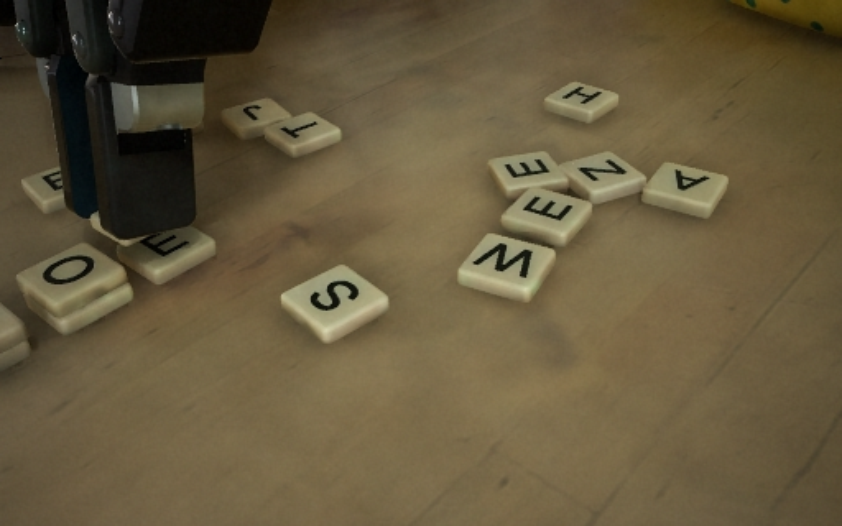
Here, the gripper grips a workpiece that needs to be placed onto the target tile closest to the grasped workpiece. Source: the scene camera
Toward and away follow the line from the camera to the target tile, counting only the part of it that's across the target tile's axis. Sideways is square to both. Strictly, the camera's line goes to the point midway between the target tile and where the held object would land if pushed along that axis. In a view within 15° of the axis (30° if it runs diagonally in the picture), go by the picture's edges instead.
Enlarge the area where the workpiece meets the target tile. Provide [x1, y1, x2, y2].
[70, 140, 280, 350]
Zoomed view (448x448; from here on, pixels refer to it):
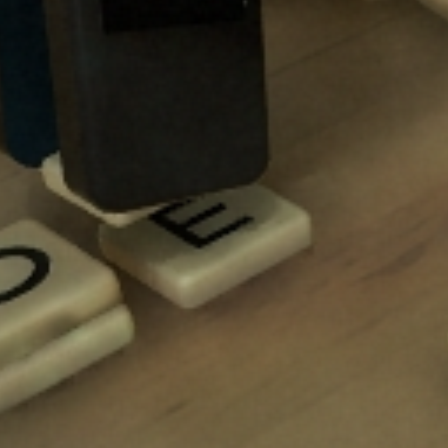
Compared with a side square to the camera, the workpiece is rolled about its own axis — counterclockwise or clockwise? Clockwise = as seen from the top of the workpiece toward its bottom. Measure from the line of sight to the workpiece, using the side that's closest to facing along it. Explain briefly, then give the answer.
Across its bottom, its midline runs from (80, 208) to (223, 137)
Square to the camera, that would run from (71, 198) to (233, 146)
So it's rolled about 20° counterclockwise
Answer: Counterclockwise
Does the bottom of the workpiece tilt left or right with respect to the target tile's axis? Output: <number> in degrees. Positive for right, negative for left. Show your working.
Bottom at (153, 172)
10 mm back along its center line: (124, 97)
If it were straight, that would be at (132, 98)
The difference has a component of 7.2 px left
At about 9.22 px/mm, that's 7.2 / 9.22 = 0.8 mm
Its top leans asin(0.8 / 10) = 5° that way, so its bottom points right
Answer: 5
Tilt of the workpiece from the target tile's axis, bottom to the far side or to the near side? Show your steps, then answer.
If it were straight, the workpiece would be seen about 60° from end-on
It's seen about 66° from end-on
Its top leans 66 - 60 = 6° to the far side, so its bottom points to the near side
Answer: Near side
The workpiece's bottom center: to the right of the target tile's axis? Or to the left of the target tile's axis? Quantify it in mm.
4.0 mm left
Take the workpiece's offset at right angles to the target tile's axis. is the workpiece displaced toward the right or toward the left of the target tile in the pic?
toward the left
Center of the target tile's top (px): (202, 218)
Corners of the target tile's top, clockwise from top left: (89, 225), (223, 159), (315, 211), (179, 283)
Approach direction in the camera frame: [0.03, 0.81, 0.58]
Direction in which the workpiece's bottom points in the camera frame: [0.14, 0.84, 0.53]
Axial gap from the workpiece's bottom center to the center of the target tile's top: 7.5 mm
